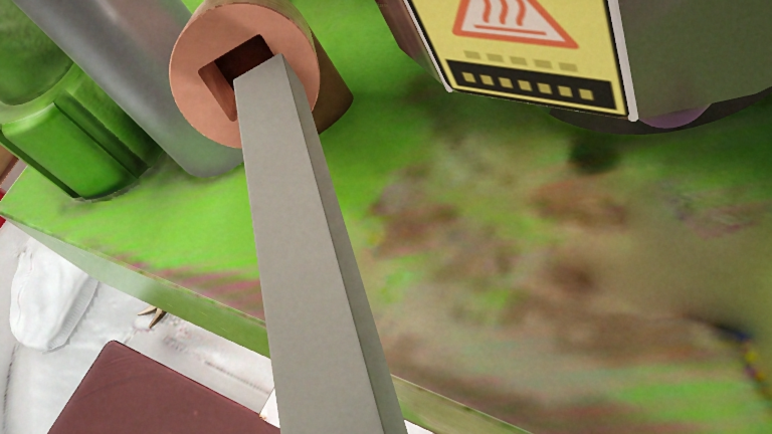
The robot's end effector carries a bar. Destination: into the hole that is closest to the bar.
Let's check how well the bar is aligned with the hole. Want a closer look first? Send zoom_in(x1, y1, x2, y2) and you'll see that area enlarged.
zoom_in(120, 0, 400, 280)
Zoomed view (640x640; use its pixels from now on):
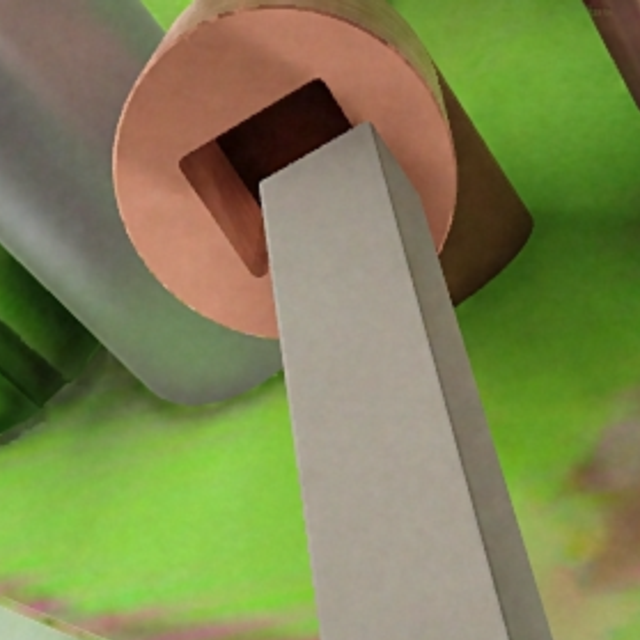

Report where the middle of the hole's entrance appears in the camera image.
(287, 180)

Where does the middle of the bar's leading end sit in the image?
(340, 189)

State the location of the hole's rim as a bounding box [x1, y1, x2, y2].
[174, 75, 397, 280]

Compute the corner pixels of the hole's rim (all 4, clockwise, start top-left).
(174, 161), (320, 75), (397, 198), (255, 280)

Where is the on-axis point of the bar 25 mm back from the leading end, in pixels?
(363, 294)

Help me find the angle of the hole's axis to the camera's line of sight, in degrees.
14

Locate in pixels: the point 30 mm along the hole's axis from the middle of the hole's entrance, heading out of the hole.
(276, 251)

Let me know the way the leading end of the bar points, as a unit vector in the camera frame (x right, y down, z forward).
[-0.22, -0.58, 0.79]

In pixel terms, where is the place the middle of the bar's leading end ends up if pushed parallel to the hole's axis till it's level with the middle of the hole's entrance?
(340, 185)

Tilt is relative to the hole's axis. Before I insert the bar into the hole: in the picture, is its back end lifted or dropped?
Dropped

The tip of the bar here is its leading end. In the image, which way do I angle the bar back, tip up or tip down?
Tip down

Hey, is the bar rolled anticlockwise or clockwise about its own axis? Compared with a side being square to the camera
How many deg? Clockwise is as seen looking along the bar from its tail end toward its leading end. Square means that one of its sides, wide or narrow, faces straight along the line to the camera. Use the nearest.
20° anticlockwise

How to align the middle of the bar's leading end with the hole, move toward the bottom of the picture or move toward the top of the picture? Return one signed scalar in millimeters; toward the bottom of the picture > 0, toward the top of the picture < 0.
-0.8

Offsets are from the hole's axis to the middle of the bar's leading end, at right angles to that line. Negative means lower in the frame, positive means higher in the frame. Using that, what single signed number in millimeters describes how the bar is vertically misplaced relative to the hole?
-0.8 mm

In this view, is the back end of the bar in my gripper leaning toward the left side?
No

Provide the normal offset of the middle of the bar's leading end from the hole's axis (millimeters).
6.1

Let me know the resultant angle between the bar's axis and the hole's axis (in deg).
13
